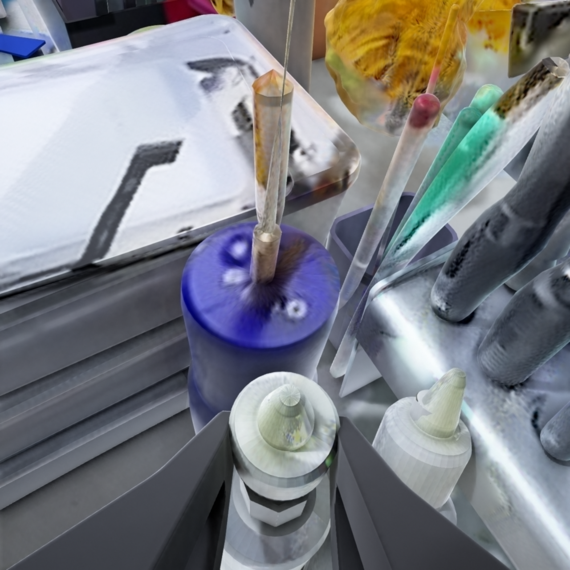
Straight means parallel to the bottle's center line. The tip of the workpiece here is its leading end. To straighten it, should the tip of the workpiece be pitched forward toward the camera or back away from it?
The tip should be pitched forward toward the camera.
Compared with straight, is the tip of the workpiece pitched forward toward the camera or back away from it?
The tip is pitched back away from the camera.
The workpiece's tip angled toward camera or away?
away
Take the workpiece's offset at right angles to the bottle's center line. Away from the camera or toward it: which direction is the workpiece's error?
Away from the camera.
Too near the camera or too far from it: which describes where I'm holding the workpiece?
Too far from it.
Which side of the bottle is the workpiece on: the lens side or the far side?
the far side
